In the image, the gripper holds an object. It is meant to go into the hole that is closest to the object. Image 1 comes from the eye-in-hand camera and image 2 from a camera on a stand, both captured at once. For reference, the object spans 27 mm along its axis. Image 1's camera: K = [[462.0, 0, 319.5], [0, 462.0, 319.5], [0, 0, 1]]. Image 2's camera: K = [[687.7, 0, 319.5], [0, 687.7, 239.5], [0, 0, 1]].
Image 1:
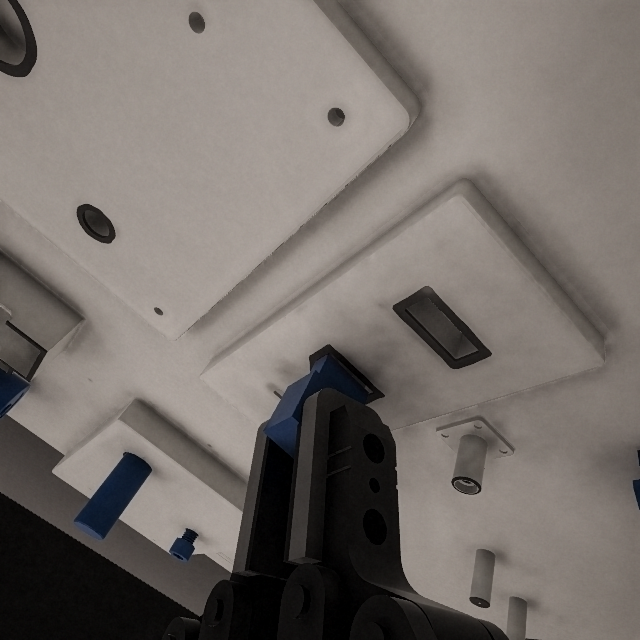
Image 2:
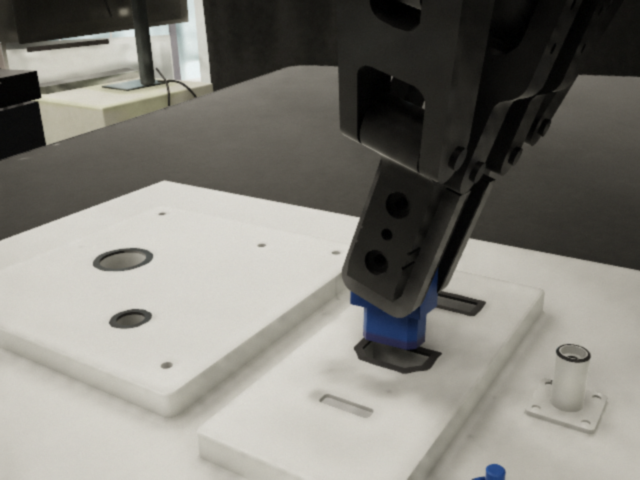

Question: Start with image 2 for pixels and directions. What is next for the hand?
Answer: Tilt the object's rear end 7° towards the camera, pivoting on its leading end. Shift the object 3.0 mm towards the camera. Then push it straight in.
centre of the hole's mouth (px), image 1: (341, 377)
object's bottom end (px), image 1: (340, 378)
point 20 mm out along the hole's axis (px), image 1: (315, 432)
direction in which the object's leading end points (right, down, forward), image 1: [0.32, -0.57, 0.76]
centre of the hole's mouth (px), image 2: (392, 353)
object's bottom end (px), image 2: (392, 339)
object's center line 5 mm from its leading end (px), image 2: (392, 323)
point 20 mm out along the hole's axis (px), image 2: (394, 289)
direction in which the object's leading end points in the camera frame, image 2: [0.00, 0.96, 0.27]
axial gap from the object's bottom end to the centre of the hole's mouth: 2.7 mm
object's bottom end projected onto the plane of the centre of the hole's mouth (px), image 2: (391, 348)
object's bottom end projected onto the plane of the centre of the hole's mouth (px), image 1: (343, 371)
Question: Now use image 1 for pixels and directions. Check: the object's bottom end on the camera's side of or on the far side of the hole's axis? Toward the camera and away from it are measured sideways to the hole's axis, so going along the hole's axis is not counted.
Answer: camera's side
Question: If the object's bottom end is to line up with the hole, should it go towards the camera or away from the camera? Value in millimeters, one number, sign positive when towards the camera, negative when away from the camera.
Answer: -3.0
